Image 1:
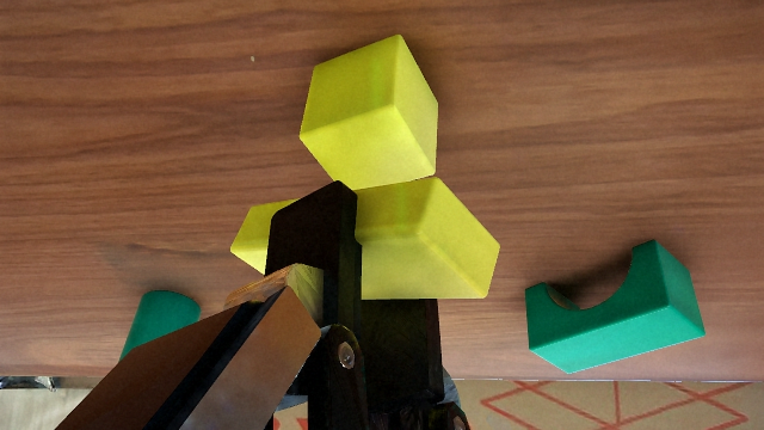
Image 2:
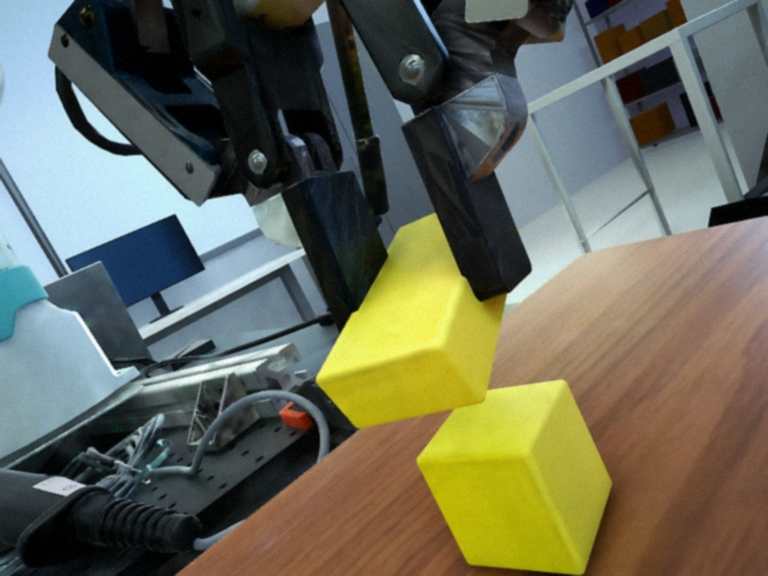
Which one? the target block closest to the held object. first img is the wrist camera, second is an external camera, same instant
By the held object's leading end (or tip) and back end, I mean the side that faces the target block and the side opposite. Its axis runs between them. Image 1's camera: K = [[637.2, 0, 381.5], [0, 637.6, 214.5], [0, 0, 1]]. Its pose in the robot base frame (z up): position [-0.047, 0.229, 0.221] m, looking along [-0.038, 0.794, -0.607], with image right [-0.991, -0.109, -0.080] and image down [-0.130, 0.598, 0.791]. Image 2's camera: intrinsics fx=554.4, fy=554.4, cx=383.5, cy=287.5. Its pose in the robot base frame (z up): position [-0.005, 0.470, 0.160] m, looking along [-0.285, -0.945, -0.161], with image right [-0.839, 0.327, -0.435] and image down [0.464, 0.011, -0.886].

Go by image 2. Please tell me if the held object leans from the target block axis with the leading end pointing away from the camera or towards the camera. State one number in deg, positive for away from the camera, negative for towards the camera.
+13
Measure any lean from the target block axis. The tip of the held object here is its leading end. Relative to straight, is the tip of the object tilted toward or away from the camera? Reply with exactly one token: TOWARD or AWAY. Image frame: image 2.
AWAY
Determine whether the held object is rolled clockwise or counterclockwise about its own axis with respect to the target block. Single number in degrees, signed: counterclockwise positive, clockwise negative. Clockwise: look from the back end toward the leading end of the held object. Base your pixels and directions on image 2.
+9
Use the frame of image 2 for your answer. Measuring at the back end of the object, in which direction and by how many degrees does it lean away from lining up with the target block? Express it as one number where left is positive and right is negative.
+6°
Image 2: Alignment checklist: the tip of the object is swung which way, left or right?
right
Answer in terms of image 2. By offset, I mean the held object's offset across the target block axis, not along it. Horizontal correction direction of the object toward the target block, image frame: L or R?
L
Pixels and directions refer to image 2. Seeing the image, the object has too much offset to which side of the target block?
The right
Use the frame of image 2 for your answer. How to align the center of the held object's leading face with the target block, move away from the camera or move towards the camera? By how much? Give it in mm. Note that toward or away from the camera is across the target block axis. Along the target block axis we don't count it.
towards, 3 mm
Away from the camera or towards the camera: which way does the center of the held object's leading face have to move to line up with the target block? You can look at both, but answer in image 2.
towards
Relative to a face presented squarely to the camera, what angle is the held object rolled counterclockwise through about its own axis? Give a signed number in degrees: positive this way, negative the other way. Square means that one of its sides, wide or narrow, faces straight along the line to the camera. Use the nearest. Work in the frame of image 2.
-30
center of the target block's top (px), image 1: [368, 157]
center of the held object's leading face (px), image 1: [368, 222]
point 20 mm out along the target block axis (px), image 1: [361, 215]
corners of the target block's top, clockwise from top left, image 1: [295, 136], [394, 105], [438, 177], [346, 200]
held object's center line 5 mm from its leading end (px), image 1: [362, 240]
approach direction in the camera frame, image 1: [0.08, -0.79, 0.61]
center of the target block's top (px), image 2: [490, 417]
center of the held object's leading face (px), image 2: [449, 320]
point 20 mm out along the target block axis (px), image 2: [454, 341]
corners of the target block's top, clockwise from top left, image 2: [465, 390], [568, 375], [525, 454], [410, 460]
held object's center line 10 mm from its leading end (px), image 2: [427, 285]
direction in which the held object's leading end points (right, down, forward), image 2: [0.52, 0.77, 0.37]
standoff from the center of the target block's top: 24 mm
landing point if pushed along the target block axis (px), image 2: [492, 410]
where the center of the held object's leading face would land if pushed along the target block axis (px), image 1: [376, 152]
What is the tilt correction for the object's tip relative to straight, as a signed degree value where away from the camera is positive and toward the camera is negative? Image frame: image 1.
+10°
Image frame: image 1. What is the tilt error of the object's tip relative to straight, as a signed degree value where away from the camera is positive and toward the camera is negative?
-10°
